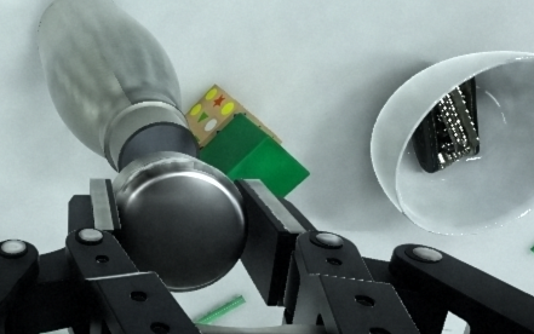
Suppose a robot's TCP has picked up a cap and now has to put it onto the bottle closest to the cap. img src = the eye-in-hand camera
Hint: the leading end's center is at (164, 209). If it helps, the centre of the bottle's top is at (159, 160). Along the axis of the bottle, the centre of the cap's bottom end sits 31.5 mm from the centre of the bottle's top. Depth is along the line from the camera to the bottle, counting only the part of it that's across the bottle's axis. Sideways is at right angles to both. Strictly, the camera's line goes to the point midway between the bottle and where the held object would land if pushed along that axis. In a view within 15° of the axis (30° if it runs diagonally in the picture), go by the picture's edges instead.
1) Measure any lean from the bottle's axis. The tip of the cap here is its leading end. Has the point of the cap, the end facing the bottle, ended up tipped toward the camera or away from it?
Away from it

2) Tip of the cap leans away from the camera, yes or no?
Yes

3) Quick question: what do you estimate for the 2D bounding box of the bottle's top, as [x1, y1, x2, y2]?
[118, 121, 199, 196]

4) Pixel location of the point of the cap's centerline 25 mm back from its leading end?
(180, 228)

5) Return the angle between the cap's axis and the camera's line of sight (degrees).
16.3 degrees

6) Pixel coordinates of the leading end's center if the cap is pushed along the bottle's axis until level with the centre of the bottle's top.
(141, 168)
